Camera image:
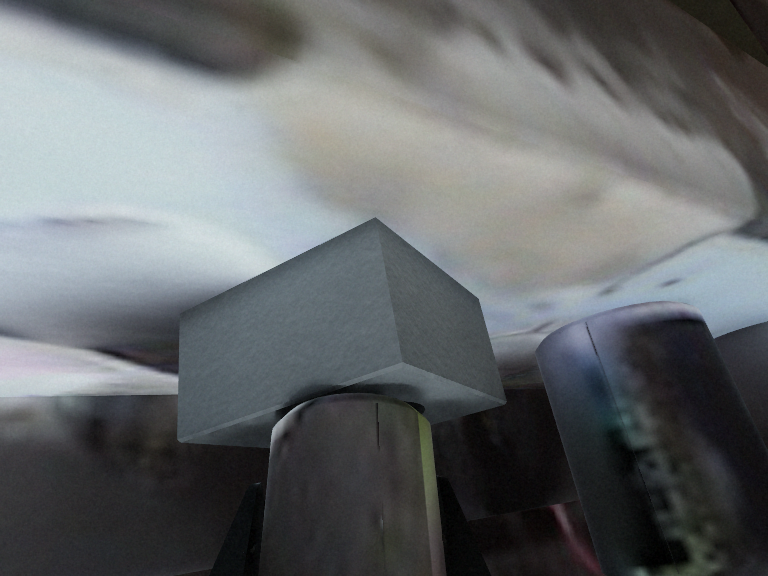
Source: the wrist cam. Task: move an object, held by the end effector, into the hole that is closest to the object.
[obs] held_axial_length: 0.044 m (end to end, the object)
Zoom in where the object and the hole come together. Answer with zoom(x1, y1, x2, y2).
zoom(140, 196, 520, 576)
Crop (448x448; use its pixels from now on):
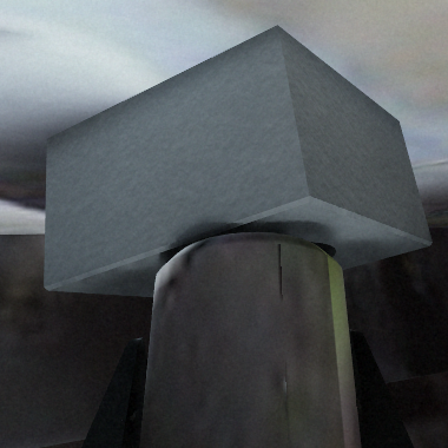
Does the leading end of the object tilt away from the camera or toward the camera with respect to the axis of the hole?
away
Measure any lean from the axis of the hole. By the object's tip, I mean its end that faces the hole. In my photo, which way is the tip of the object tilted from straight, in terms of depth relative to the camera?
Away from the camera
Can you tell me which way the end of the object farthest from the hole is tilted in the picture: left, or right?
Left
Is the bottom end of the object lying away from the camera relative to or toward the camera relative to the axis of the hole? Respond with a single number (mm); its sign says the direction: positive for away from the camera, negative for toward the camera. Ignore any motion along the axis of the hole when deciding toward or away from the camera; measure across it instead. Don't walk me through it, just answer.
-16.5
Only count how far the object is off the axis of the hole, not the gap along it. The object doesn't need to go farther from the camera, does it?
Yes, it does.
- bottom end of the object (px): (249, 264)
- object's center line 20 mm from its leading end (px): (249, 422)
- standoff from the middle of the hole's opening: 2.9 mm
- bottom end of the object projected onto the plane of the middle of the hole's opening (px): (246, 244)
